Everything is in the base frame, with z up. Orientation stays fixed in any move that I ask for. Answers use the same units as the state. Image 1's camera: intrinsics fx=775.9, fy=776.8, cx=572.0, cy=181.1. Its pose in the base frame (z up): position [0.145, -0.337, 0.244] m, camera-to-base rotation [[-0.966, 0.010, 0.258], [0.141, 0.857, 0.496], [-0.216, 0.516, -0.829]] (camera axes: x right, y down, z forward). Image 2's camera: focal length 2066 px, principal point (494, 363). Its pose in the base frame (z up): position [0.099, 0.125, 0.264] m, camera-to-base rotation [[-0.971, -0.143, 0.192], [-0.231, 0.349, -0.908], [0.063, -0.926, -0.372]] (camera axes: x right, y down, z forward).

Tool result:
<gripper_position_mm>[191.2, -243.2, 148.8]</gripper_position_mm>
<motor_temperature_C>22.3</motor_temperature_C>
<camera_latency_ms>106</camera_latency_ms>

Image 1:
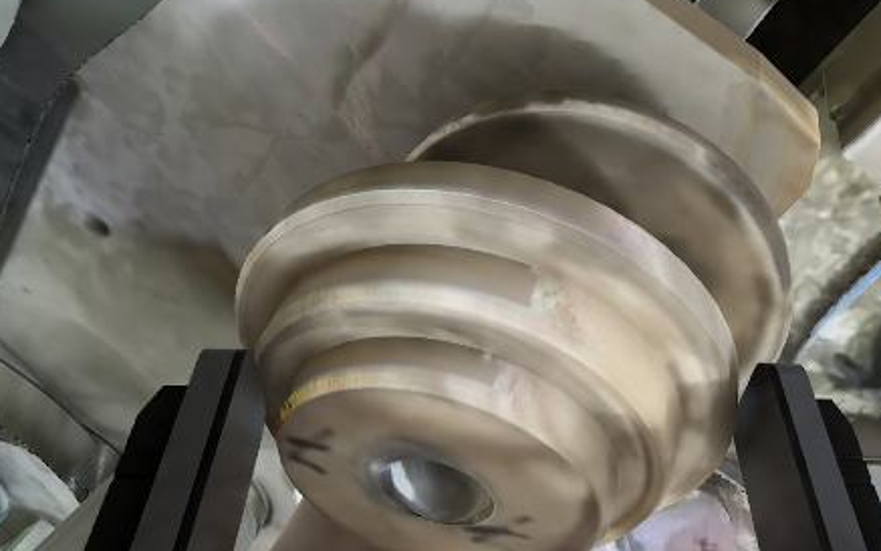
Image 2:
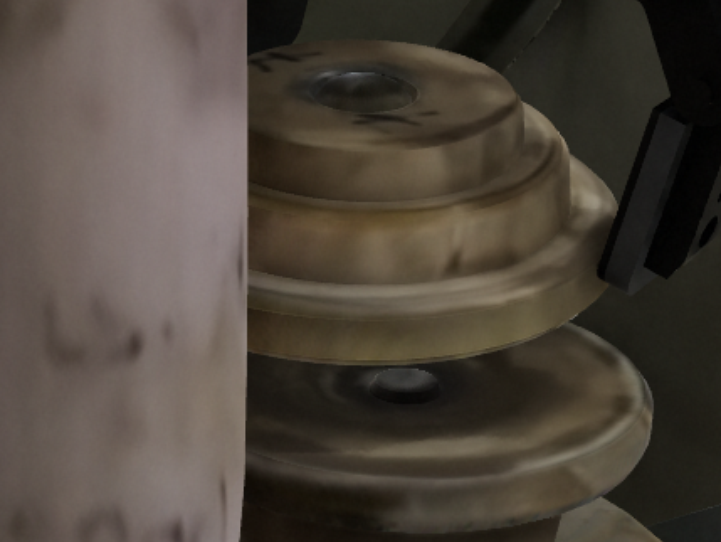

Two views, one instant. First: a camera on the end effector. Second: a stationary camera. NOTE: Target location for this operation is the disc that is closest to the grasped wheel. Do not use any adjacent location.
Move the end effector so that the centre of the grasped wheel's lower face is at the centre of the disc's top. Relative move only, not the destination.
[-10.7, 4.3, -22.3]
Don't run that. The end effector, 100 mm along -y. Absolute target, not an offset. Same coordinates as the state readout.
[191.2, -343.2, 148.8]
